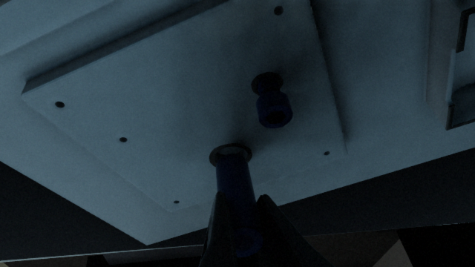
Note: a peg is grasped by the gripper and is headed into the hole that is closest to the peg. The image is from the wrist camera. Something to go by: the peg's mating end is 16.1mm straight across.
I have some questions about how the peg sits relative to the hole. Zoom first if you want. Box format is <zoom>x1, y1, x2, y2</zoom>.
<zoom>150, 97, 320, 267</zoom>
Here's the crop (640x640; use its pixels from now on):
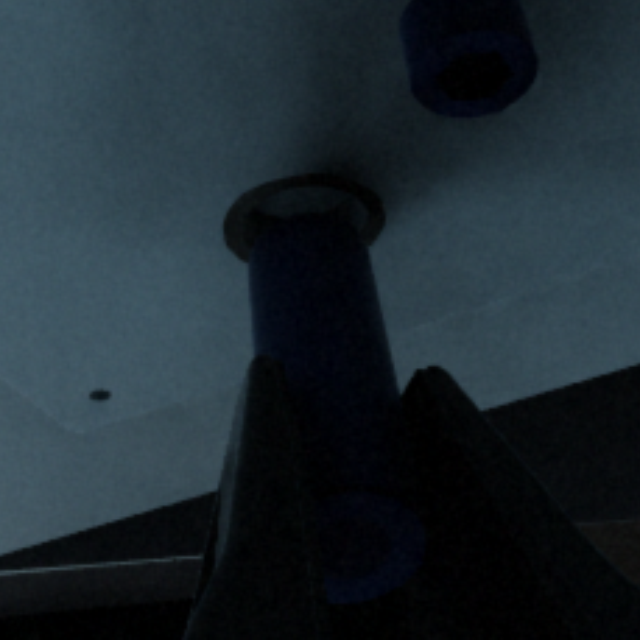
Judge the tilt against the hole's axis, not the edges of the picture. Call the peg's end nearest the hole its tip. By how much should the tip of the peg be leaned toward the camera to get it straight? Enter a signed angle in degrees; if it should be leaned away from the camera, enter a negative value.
20.3°
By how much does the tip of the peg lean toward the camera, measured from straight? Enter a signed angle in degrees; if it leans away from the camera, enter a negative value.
-20.3°
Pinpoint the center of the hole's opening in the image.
x=305, y=226
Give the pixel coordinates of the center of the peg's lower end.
x=308, y=262
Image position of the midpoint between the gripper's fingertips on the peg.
x=334, y=379
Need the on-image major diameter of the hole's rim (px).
128
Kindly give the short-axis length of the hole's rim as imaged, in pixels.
76
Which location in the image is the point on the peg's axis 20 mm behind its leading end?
x=322, y=358
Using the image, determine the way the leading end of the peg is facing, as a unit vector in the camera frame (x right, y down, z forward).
[-0.10, -0.48, 0.87]
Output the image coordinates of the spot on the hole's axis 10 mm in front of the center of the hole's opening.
x=313, y=287
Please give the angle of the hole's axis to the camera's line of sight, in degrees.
53.4
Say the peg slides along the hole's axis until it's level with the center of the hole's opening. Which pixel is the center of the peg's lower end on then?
x=303, y=226
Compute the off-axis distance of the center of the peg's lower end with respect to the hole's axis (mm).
0.2
